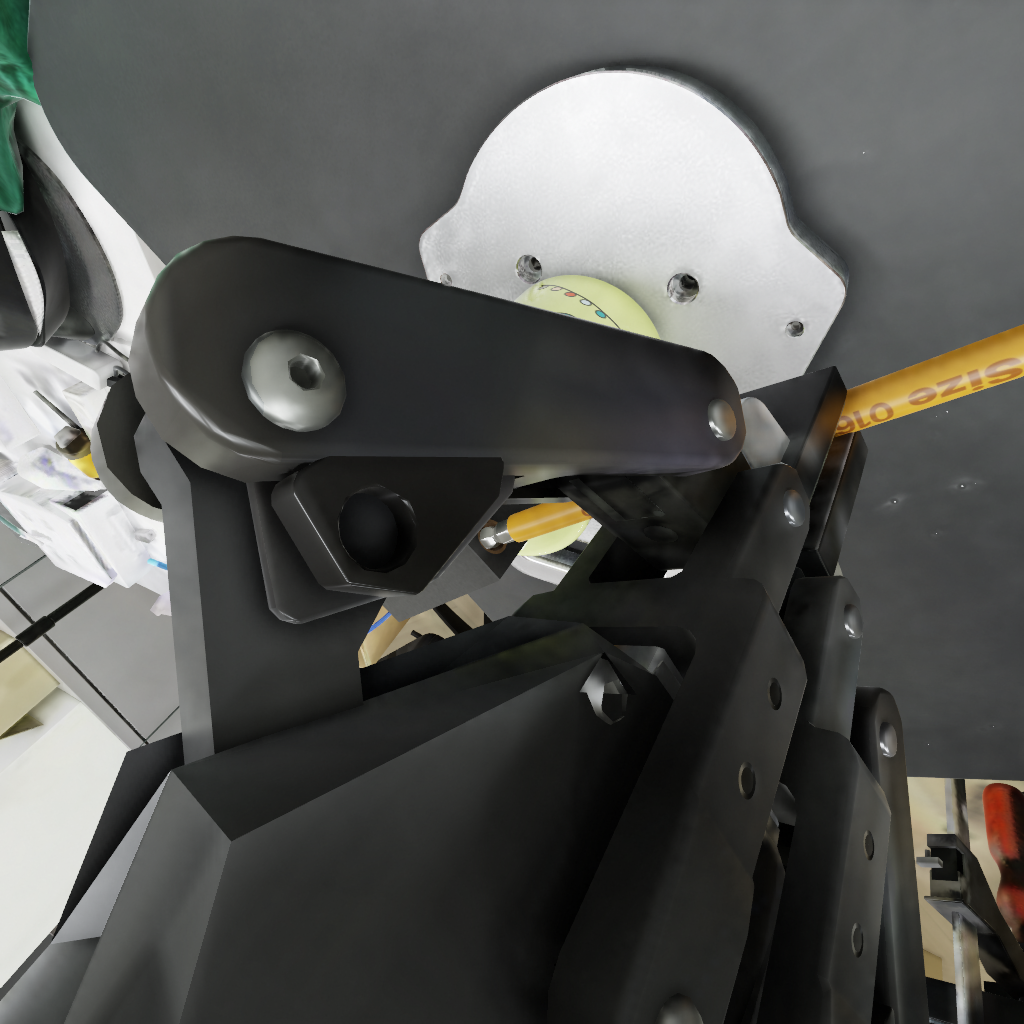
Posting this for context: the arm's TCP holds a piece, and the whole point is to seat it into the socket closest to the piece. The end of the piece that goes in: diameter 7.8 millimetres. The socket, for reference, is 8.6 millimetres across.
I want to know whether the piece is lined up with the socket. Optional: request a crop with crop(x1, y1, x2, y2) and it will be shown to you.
crop(440, 470, 570, 600)
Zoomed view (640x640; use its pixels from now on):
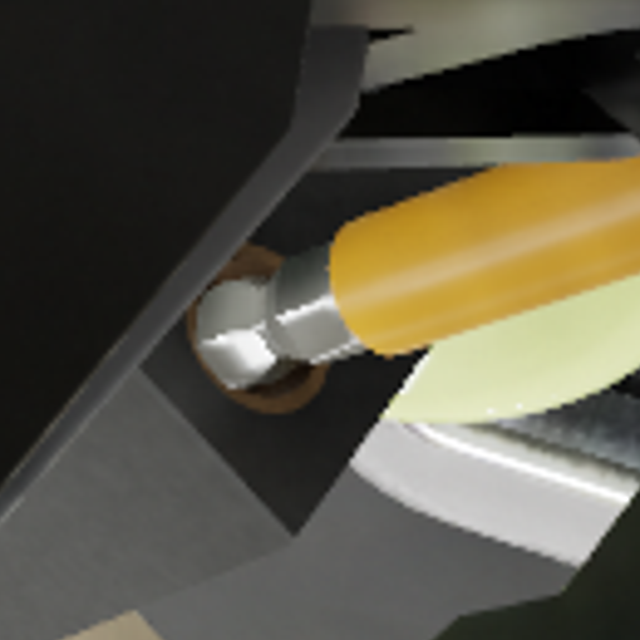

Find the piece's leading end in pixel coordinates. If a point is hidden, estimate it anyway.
[221, 341]

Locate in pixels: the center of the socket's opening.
[258, 327]

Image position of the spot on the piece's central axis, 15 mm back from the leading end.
[420, 270]

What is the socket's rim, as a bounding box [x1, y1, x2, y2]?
[199, 258, 317, 397]

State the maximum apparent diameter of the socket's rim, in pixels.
146

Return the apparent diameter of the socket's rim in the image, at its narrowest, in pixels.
109

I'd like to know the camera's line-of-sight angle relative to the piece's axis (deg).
49

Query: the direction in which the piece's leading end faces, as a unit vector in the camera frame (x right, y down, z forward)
[-0.74, 0.28, 0.61]

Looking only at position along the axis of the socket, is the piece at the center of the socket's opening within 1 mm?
yes

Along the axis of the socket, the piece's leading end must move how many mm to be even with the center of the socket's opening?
0.9 mm

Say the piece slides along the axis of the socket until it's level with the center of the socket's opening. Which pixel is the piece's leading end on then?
[212, 346]

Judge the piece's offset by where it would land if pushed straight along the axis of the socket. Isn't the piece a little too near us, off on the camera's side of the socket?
Yes

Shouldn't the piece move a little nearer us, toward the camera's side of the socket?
No

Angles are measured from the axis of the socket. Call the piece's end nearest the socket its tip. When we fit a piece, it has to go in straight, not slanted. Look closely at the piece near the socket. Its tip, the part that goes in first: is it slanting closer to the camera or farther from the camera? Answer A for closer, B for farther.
A

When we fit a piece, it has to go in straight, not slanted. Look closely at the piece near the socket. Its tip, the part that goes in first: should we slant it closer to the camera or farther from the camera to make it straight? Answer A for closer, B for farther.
B

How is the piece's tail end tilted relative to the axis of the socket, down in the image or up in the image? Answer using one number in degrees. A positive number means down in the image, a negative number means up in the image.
6

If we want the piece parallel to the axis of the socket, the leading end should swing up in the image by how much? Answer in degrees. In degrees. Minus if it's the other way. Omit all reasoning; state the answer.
-6
